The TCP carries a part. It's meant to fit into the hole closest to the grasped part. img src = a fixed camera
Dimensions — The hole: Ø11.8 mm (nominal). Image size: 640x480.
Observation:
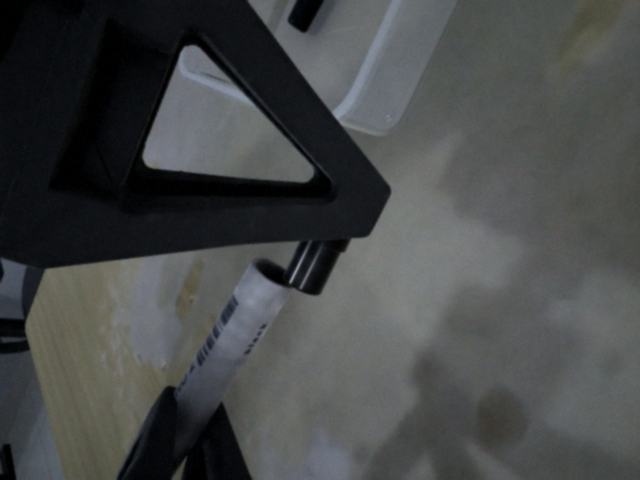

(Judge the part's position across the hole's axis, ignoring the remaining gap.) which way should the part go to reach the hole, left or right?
left

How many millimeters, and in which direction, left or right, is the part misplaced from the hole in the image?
8.6 mm, right

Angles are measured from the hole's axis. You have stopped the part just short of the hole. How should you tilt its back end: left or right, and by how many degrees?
Right, 6.9°

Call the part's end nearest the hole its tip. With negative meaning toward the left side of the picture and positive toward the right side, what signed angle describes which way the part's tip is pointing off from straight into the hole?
+6.9°

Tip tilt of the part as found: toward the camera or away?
As found, the tip is tilted 5.7° toward the camera.
